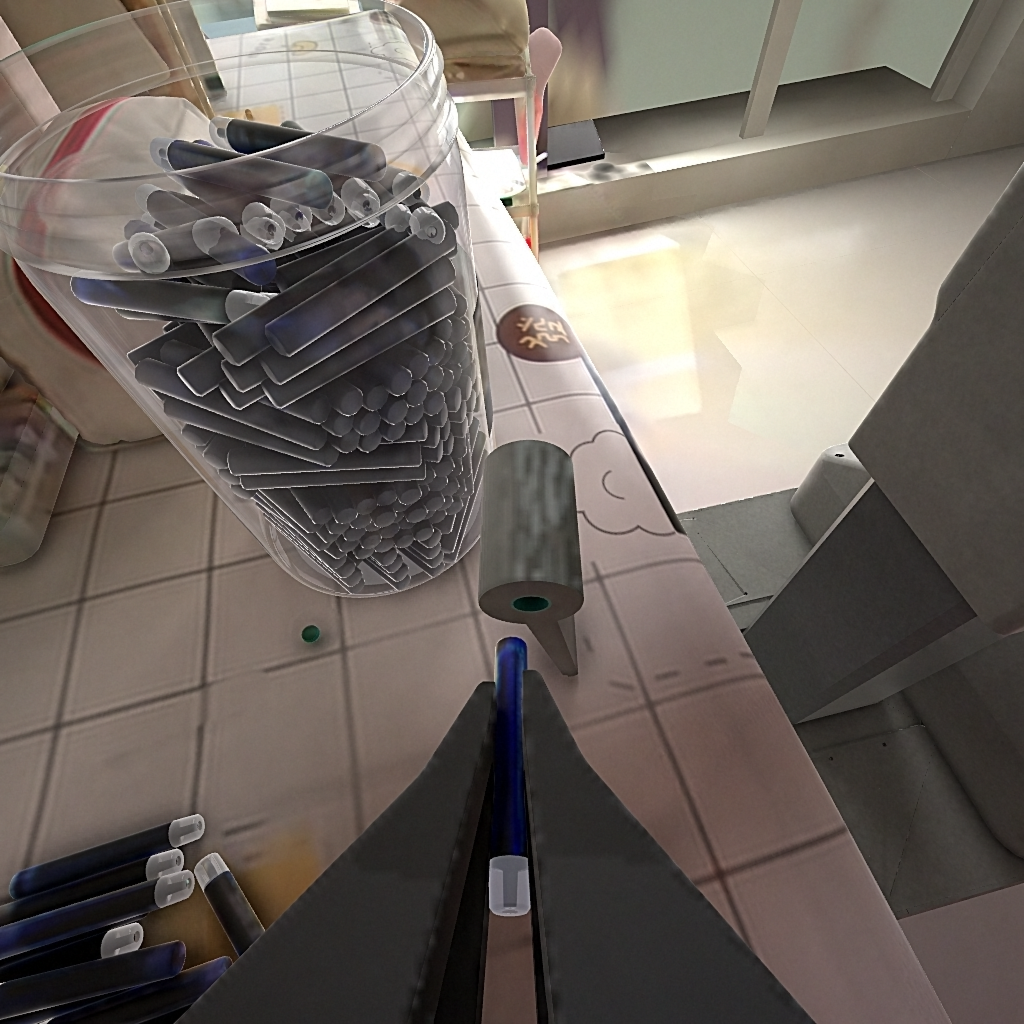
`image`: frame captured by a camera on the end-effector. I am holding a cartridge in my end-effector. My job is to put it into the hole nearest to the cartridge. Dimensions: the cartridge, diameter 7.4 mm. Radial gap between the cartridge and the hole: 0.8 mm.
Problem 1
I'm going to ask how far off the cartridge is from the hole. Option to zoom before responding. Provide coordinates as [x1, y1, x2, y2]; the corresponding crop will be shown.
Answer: [410, 570, 660, 820]
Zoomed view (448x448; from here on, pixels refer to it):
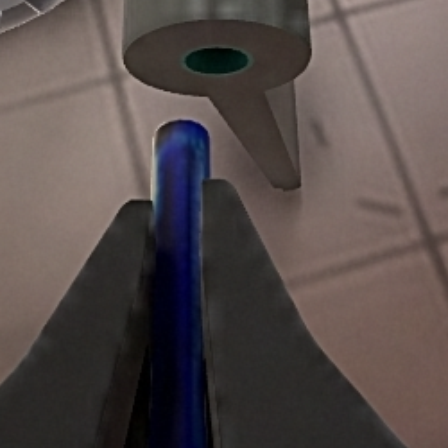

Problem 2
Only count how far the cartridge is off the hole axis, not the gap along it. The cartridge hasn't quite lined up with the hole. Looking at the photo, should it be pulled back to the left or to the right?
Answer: It should be pulled back to the right.

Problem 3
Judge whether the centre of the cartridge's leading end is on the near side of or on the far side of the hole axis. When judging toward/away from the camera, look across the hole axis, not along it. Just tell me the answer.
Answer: near side

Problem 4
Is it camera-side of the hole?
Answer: Yes.

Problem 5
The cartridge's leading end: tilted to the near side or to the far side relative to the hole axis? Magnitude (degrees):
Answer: 14° to the far side

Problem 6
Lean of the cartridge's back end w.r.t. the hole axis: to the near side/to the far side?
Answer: near side

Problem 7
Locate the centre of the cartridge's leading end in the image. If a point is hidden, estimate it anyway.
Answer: [181, 133]

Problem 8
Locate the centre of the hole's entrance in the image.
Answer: [216, 61]

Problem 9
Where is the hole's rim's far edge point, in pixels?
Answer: [216, 74]

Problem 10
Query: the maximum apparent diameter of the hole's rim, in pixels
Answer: 65

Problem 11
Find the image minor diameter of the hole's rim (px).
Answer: 27

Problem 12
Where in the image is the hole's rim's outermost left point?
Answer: [184, 61]

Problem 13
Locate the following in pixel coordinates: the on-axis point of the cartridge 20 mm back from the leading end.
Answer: [181, 281]

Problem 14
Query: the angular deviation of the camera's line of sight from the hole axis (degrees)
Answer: 66

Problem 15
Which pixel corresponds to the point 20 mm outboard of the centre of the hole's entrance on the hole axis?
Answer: [219, 205]

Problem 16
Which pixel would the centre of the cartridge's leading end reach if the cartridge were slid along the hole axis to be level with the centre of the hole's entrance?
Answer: [181, 50]

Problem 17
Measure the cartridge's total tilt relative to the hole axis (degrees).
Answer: 14
